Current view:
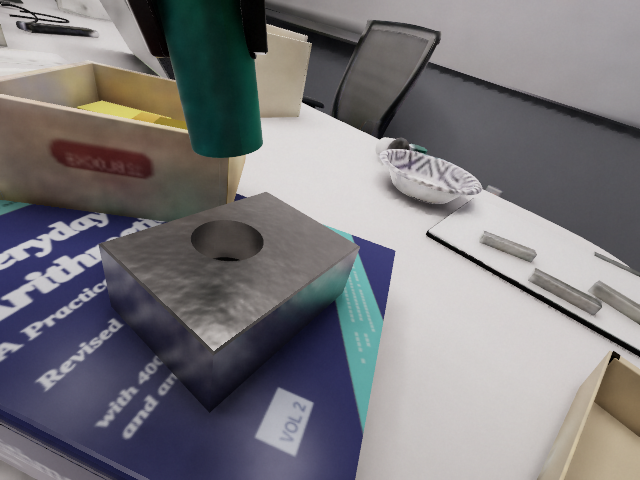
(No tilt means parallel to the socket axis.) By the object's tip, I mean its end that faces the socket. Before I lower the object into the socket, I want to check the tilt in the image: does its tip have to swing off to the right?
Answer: No
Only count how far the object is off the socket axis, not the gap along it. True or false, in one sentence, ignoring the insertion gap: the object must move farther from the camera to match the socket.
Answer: False, it must not move farther from the camera.
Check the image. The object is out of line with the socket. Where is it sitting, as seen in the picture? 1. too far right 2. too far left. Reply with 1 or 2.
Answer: 2
